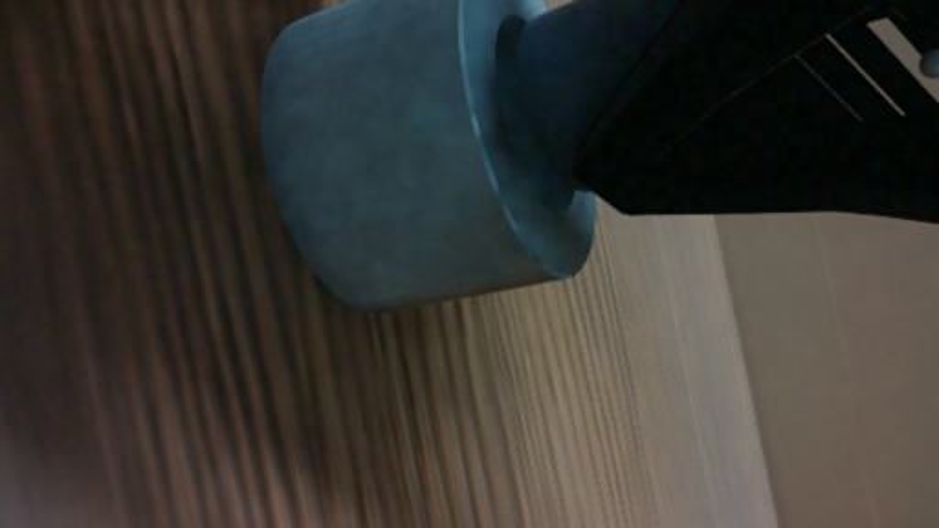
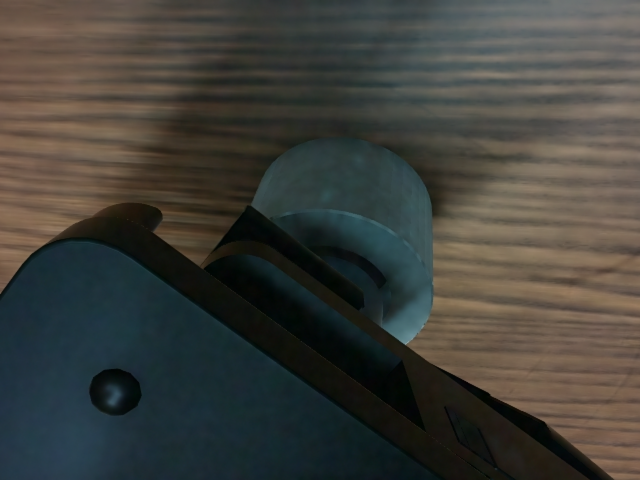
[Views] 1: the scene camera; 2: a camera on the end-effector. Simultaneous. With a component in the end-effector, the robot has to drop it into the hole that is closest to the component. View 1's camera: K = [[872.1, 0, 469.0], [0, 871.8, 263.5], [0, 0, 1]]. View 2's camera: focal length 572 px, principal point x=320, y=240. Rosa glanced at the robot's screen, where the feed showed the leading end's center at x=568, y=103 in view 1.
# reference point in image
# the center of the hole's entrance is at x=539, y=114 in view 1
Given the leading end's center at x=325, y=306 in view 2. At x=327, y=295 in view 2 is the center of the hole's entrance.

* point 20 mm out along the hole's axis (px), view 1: x=646, y=84
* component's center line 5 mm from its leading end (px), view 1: x=593, y=94
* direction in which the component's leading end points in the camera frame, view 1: [-0.79, 0.19, 0.59]
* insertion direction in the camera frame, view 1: [-0.89, 0.19, 0.42]
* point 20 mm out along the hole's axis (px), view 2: x=317, y=348
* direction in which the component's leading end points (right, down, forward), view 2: [0.13, -0.46, 0.88]
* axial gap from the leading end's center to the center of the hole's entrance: 0.63 cm
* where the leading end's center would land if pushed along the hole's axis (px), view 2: x=328, y=290
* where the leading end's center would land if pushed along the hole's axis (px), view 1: x=535, y=112

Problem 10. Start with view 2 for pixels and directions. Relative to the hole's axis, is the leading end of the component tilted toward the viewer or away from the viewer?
away

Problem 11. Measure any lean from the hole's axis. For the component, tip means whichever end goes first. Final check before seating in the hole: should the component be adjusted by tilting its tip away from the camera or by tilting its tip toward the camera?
It should be adjusted by tilting its tip 11° toward the camera.

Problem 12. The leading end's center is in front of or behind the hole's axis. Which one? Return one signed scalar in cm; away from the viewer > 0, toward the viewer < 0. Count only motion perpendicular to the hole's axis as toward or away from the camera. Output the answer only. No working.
-0.18

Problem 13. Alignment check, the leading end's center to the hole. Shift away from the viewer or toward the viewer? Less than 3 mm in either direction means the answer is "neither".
neither

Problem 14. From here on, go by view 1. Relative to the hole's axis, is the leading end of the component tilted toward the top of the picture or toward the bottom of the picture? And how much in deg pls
3° down

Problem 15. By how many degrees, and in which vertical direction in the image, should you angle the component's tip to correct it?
3° up

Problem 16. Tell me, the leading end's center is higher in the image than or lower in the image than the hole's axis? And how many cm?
0.06 cm higher

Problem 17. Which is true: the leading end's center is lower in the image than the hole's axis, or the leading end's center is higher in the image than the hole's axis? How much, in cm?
0.06 cm higher
